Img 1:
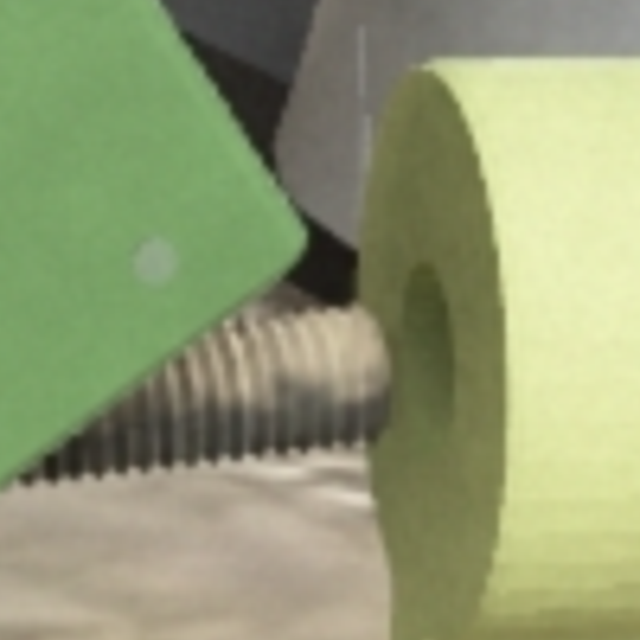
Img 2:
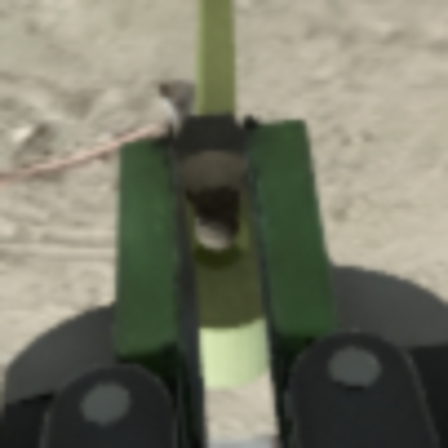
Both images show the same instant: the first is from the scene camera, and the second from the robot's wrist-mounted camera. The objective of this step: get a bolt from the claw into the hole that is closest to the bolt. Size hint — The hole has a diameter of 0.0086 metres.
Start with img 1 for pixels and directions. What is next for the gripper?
Swing the bolt's tail end 5 degrees toward the top of the picture, pivoting on its leading end. Then push it straight in.

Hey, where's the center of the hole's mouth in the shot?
[426, 363]

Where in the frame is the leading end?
[376, 373]

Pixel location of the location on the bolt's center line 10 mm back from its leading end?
[148, 400]

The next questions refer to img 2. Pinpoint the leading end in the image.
[217, 229]

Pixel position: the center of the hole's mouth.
[217, 237]

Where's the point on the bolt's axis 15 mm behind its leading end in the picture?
[214, 184]

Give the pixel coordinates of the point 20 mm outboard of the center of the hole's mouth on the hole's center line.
[215, 189]

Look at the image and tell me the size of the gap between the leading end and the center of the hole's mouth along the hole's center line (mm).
2.2

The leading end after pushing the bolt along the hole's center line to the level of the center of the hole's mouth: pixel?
[217, 234]

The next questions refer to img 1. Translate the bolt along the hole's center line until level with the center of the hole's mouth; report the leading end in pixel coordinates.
[425, 371]

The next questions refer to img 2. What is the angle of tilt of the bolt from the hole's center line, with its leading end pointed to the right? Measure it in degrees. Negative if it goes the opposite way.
1

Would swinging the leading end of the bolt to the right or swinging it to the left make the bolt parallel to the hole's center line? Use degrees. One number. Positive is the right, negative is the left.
-1
